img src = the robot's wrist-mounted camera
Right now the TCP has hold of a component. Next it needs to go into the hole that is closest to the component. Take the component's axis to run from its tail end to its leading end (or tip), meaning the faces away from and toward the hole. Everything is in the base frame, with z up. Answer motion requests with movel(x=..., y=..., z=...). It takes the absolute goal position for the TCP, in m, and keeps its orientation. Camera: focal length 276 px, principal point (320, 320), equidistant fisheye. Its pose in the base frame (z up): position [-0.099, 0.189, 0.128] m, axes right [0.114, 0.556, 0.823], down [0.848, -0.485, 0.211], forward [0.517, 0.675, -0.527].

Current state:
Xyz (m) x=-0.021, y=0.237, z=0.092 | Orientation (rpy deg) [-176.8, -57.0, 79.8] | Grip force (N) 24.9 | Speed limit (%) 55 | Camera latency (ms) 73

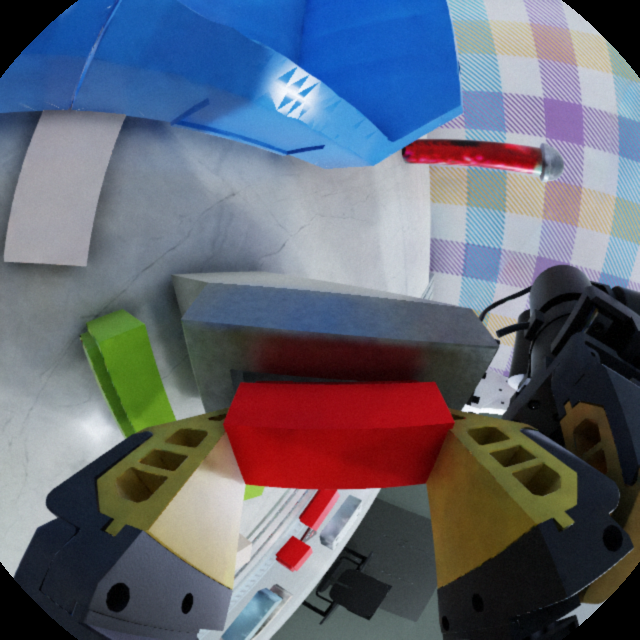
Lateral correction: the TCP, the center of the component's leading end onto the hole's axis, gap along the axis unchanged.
movel(x=-0.018, y=0.233, z=0.086)
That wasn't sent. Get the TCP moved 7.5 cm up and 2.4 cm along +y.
movel(x=-0.021, y=0.261, z=0.167)
